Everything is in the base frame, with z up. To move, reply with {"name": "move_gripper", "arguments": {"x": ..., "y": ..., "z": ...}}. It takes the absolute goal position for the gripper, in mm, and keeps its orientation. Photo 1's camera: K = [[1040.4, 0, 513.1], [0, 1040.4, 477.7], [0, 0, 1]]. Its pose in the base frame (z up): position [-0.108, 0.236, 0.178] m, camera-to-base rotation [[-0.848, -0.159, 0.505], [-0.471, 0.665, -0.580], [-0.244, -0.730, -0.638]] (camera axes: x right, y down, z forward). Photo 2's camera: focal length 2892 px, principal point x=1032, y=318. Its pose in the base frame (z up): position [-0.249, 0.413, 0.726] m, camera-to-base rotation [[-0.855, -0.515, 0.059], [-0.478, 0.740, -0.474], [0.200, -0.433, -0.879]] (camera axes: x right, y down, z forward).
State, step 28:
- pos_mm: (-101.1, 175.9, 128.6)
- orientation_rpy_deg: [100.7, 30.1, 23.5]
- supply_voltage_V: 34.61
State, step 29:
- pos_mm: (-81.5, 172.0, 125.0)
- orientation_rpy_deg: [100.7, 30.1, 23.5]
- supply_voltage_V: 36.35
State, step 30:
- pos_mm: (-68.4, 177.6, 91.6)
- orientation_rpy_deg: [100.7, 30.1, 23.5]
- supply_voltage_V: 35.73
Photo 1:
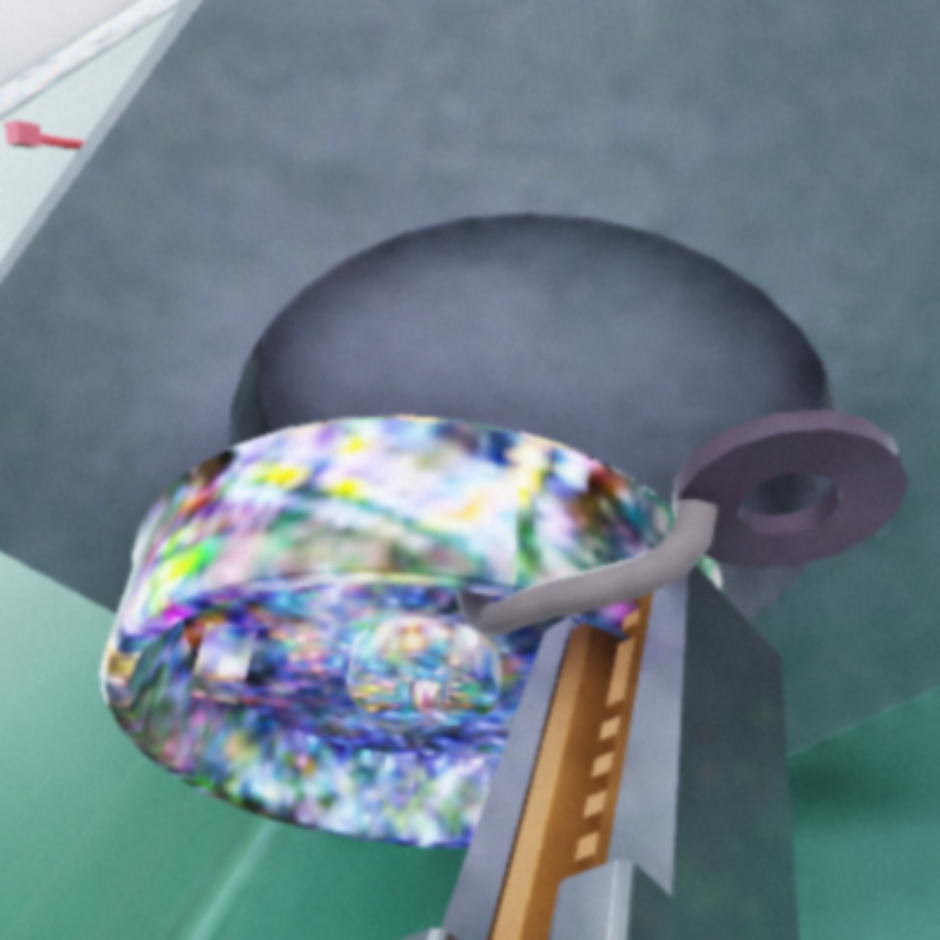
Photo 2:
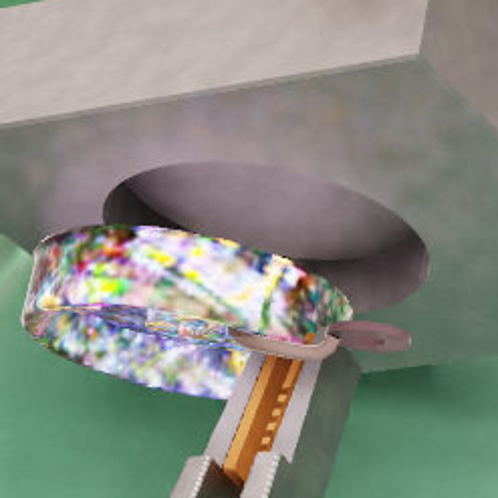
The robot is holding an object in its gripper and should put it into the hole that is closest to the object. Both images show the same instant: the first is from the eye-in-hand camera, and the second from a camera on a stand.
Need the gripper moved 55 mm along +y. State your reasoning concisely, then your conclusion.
Now at (-68.4, 177.6, 91.6)
Move by (0.0, 55.0, 0.0)
x: -68.4 + 0.0 = -68.4
y: 177.6 + 55.0 = 232.6
z: 91.6 + 0.0 = 91.6
Answer: {"name": "move_gripper", "arguments": {"x": -68.4, "y": 232.6, "z": 91.6}}
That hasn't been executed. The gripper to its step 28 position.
{"name": "move_gripper", "arguments": {"x": -101.1, "y": 175.9, "z": 128.6}}
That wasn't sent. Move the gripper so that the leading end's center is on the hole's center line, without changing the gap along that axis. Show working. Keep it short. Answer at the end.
Now at (-68.4, 177.6, 91.6)
Move by (-14.1, -6.9, 10.1)
x: -68.4 - 14.1 = -82.5
y: 177.6 - 6.9 = 170.7
z: 91.6 + 10.1 = 101.7
Answer: {"name": "move_gripper", "arguments": {"x": -82.5, "y": 170.7, "z": 101.7}}
